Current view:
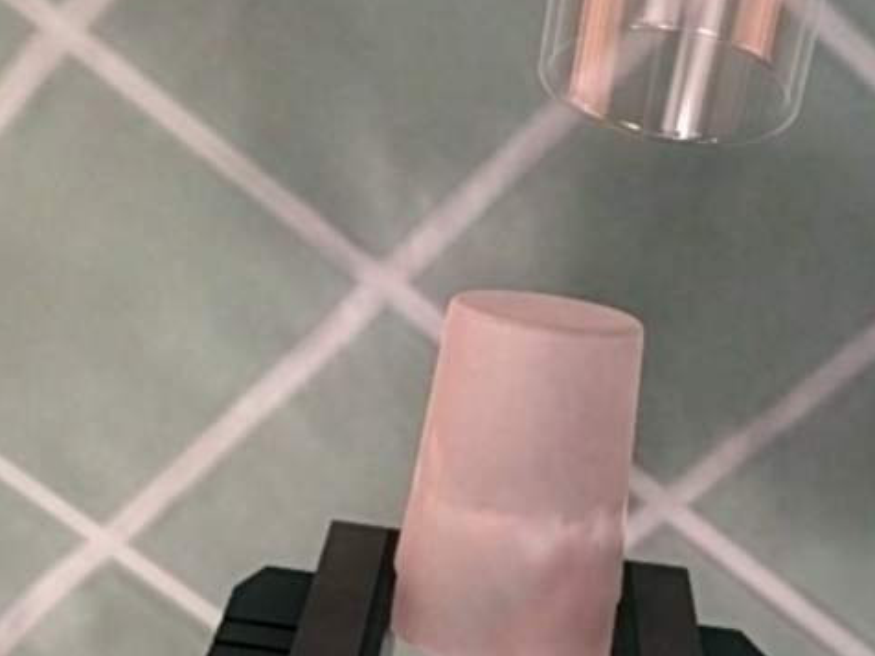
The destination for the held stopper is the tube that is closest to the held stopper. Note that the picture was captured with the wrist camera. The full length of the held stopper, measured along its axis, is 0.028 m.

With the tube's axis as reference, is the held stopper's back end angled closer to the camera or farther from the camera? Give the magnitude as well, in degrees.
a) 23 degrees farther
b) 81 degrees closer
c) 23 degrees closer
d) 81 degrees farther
c
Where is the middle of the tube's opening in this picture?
[668, 85]
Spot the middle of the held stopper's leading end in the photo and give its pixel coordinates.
[547, 308]
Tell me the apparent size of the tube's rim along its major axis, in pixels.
240 px
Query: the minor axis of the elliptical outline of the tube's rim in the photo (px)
104 px
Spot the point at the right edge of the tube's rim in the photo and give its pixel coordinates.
[787, 104]
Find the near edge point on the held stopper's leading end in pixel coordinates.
[542, 324]
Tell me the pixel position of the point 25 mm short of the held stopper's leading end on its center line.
[504, 600]
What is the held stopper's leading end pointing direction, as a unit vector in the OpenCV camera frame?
[0.13, -0.97, -0.21]
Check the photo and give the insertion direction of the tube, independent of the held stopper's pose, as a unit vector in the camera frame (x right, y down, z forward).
[0.09, -0.81, -0.58]
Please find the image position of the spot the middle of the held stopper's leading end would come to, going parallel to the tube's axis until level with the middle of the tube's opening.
[583, 86]
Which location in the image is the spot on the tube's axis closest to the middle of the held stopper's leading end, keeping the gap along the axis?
[626, 304]
